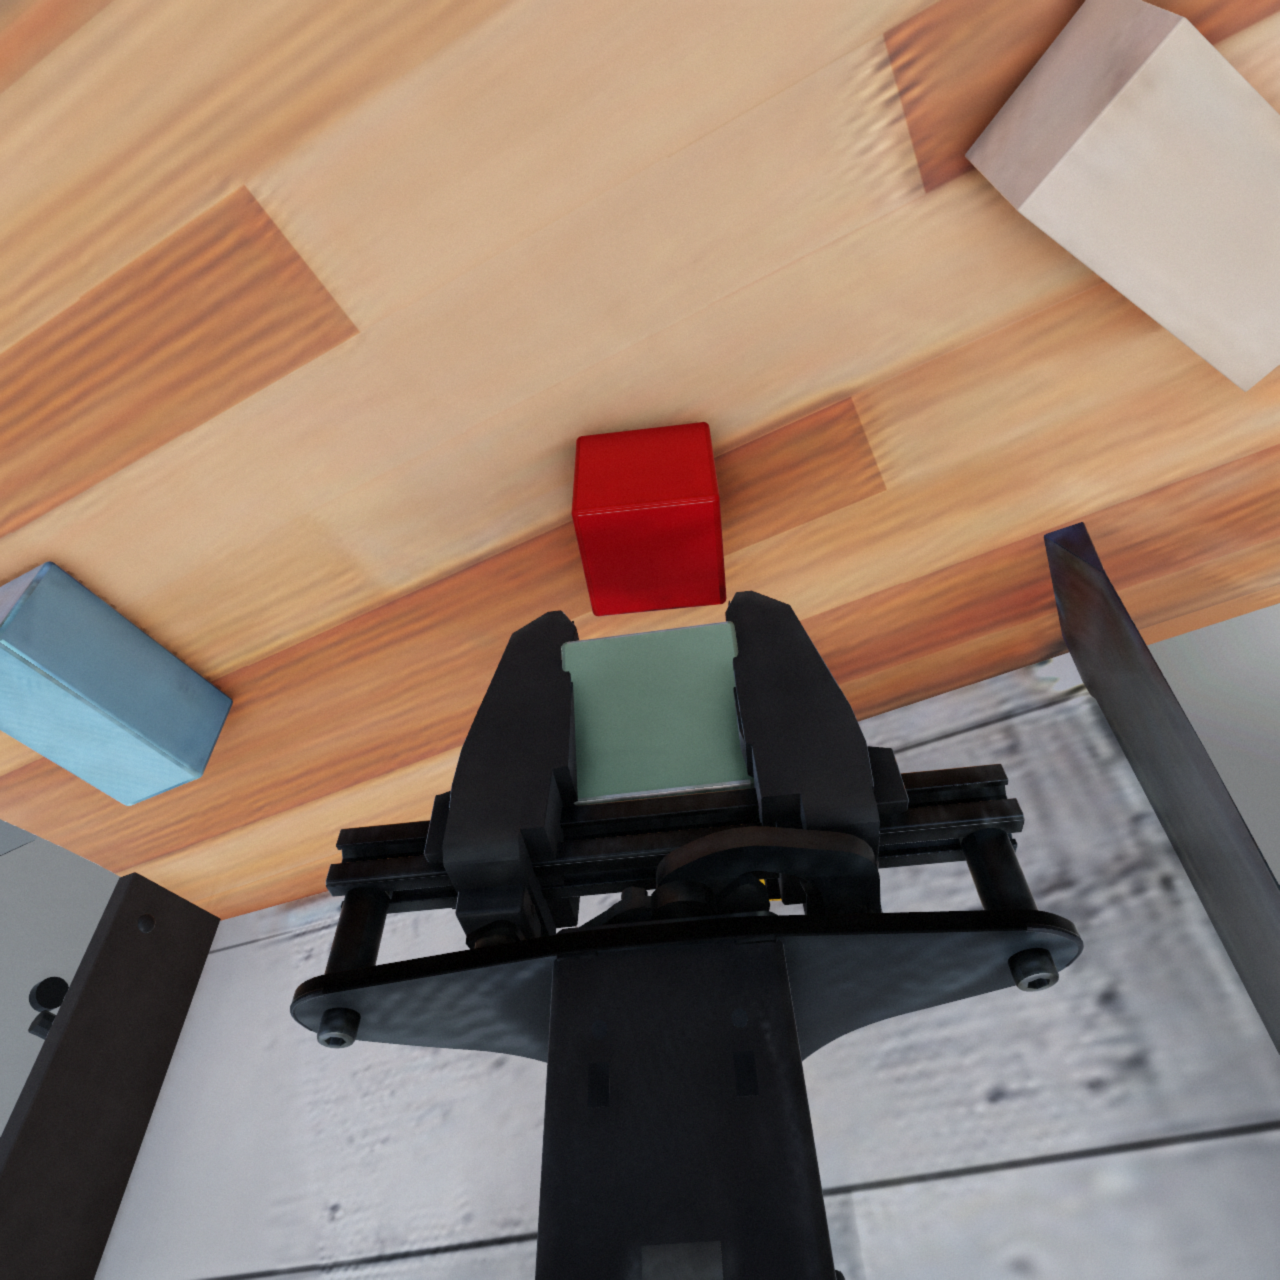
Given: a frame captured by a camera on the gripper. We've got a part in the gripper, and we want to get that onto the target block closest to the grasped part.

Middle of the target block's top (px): [652, 562]
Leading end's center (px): [656, 667]
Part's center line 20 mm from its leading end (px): [666, 772]
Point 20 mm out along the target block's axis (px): [655, 627]
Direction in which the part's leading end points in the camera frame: [-0.07, -0.88, 0.47]
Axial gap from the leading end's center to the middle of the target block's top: 32.6 mm
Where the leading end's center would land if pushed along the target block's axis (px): [651, 554]
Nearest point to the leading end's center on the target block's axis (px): [658, 675]
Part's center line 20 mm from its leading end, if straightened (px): [660, 755]
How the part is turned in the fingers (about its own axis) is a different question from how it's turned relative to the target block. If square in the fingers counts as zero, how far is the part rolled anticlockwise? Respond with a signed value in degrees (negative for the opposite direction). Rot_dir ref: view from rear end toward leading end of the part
1.2
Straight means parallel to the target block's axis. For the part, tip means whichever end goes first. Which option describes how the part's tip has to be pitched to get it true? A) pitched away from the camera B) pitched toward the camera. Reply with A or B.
A
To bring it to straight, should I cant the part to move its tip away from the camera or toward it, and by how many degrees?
Tip away from the camera, 17.6°
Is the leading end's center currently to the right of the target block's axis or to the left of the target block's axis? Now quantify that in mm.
Left, 0.2 mm
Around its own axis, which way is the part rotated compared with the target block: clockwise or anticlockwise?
Anticlockwise
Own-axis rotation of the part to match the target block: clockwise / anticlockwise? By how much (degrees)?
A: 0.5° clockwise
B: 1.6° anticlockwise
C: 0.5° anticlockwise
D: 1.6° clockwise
D
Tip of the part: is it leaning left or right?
Left.
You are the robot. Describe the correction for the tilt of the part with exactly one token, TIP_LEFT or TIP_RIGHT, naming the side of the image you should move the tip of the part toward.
TIP_RIGHT
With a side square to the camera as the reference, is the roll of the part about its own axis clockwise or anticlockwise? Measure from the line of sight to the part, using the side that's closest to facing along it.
Anticlockwise
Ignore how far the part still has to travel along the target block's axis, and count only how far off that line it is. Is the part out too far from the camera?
No
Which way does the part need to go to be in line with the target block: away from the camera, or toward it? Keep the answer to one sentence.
It needs to go away from the camera.
